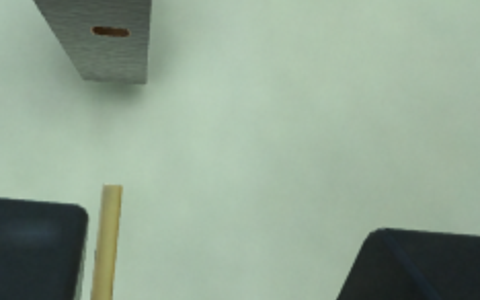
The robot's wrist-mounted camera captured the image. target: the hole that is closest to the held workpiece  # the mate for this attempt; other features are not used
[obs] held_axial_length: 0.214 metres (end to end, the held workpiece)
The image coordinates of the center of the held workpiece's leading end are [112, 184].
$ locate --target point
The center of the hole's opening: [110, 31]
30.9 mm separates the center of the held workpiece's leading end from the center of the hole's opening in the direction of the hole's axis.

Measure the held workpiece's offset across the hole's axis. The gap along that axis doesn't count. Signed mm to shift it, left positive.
2.8 mm
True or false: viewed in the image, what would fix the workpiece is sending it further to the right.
False
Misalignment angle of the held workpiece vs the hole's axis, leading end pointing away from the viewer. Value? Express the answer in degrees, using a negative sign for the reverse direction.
-1.4
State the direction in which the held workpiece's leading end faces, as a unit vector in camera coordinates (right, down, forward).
[0.09, -0.99, 0.12]
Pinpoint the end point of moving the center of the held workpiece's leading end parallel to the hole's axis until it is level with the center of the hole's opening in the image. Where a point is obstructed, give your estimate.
[124, 36]
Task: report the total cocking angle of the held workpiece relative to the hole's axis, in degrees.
1.9
